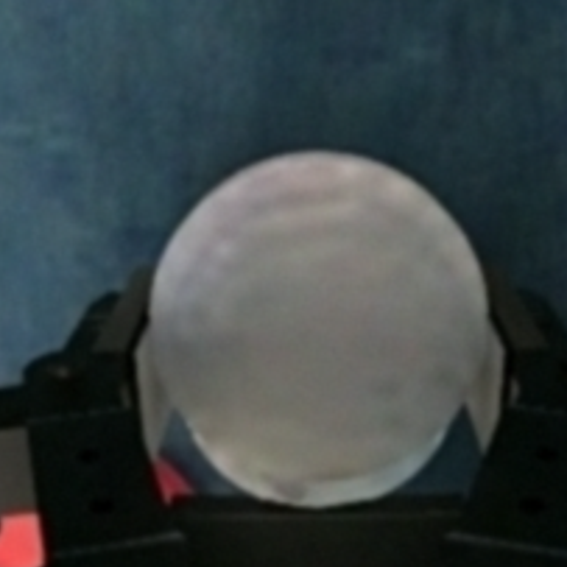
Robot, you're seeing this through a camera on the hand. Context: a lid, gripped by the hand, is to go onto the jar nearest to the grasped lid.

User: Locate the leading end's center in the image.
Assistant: (318, 311)

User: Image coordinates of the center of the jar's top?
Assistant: (318, 387)

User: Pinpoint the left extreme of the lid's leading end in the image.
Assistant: (159, 309)

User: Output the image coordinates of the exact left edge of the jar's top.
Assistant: (178, 383)

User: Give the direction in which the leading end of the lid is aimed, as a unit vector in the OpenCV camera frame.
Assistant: [0.05, -0.12, 0.99]

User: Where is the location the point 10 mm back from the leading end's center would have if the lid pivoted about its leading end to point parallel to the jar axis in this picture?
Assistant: (318, 329)

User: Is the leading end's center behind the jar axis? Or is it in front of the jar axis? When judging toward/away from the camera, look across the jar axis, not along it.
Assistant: In front

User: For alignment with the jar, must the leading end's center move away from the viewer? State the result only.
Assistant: Yes
